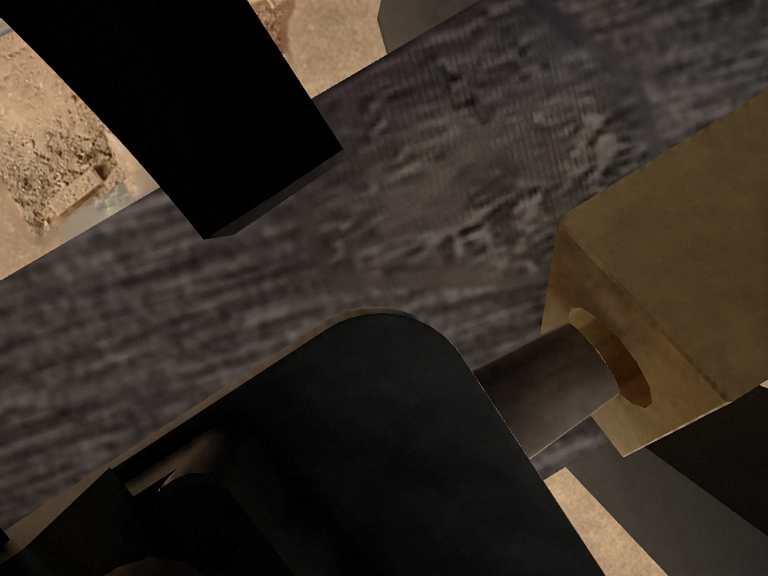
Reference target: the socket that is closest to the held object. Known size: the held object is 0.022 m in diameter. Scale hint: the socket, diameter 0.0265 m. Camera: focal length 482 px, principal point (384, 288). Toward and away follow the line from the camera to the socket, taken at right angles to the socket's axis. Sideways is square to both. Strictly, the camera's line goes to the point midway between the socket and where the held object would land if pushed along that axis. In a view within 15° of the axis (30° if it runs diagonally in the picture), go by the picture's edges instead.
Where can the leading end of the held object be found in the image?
(599, 352)
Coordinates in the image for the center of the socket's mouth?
(607, 356)
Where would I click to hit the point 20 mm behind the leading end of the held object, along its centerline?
(518, 401)
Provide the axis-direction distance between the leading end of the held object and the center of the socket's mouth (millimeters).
3.1 mm
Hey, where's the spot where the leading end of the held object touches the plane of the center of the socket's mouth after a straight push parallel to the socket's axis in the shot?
(611, 344)
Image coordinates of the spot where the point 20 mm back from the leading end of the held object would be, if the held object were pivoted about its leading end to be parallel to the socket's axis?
(519, 402)
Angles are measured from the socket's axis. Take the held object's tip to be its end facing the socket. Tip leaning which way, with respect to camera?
Toward the camera.
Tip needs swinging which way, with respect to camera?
Away from the camera.
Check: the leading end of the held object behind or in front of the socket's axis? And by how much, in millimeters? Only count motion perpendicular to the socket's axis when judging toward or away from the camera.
In front, 7.5 mm
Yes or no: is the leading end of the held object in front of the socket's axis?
Yes
